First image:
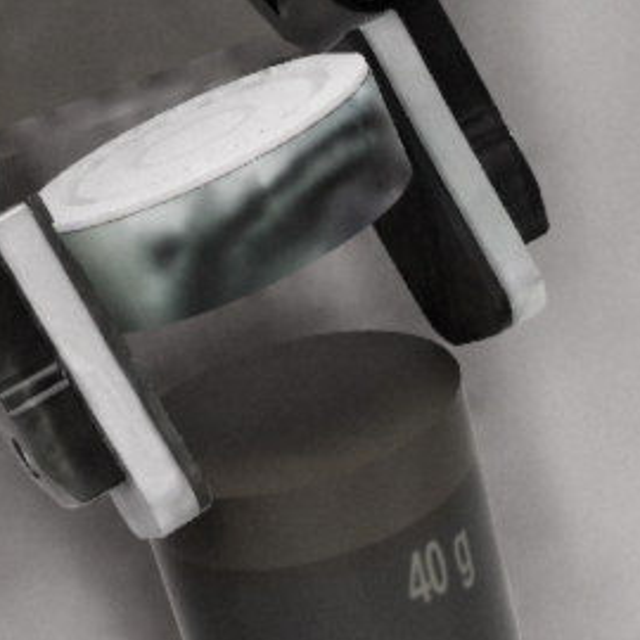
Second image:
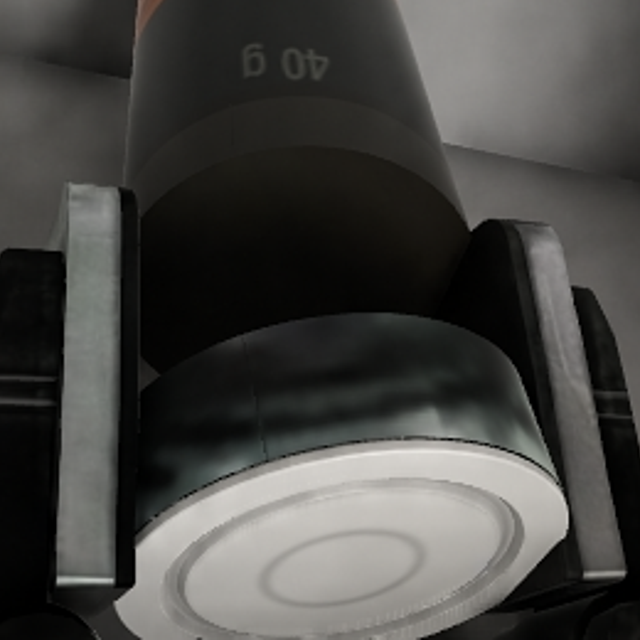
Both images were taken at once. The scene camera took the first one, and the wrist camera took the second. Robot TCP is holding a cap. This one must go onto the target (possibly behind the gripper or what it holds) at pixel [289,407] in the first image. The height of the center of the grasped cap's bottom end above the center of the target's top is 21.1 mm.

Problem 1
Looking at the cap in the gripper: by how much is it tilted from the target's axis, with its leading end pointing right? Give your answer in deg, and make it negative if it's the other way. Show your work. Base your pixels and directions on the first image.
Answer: Leading end at (242, 240)
10 mm back along its center line: (204, 159)
If it were straight, that would be at (218, 155)
The difference has a component of 15.5 px left
At about 9.27 px/mm, that's 15.5 / 9.27 = 1.7 mm
Its rear end leans asin(1.7 / 10) = 10° that way, so its leading end points right
So: +10
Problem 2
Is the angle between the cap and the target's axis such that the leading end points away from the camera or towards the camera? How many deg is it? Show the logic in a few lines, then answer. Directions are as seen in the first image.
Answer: If it were straight, the cap would be seen about 72° from end-on
It's seen about 75° from end-on
Its rear end leans 75 - 72 = 3° away from the camera, so its leading end points towards the camera
So: Towards, 3 deg
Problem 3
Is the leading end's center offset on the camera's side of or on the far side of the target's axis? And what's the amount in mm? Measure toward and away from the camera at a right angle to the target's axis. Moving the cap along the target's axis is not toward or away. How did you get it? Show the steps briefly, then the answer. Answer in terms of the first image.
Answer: The first image: leading end at (242, 240), target at (289, 407)
The second image: leading end at (315, 443), target at (297, 293)
Let g be the gap along the axis, d the offset away from the first image's camera, and s the offset to the right in the first image
s ≈ -0.1 mm
In the first image it looks 19.1 mm out along the axis: 0.91 g + 0.41 d = 19.1
In the second image it looks 0.2 mm across the axis (right is positive): -0.64 d - 0.77 s = 0.2
Solving: g = 21.1 mm, d = -0.2 mm
So: Camera's side, 0.2 mm
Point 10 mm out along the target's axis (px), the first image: (268, 330)
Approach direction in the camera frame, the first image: [0.24, 0.88, 0.42]
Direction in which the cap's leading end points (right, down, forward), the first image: [0.40, 0.84, 0.36]
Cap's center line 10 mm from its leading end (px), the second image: (336, 541)
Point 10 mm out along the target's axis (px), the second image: (304, 359)
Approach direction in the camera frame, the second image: [-0.04, -0.62, 0.78]
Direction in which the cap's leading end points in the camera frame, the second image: [-0.14, -0.72, 0.68]
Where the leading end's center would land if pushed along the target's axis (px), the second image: (299, 292)
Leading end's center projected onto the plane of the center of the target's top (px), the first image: (289, 409)
